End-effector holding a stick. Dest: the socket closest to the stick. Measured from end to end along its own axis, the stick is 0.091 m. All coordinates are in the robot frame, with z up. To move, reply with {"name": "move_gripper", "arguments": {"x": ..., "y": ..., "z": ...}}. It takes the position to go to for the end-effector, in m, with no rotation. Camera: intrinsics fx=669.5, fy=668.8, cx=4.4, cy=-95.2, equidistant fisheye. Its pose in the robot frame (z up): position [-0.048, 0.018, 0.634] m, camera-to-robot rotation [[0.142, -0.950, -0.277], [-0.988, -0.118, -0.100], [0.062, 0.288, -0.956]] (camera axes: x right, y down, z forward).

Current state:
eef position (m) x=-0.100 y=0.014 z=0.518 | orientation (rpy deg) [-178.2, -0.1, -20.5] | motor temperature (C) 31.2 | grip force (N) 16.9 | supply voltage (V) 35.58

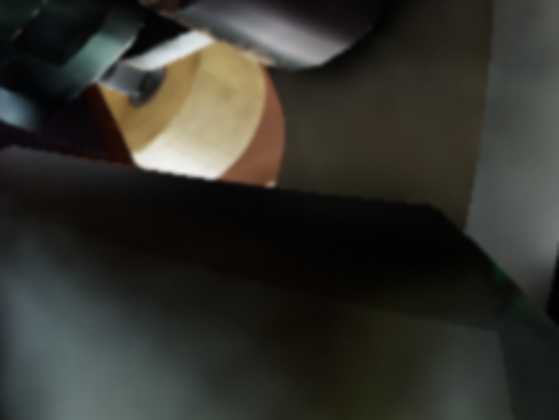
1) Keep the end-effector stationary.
{"name": "move_gripper", "arguments": {"x": -0.100, "y": 0.014, "z": 0.518}}
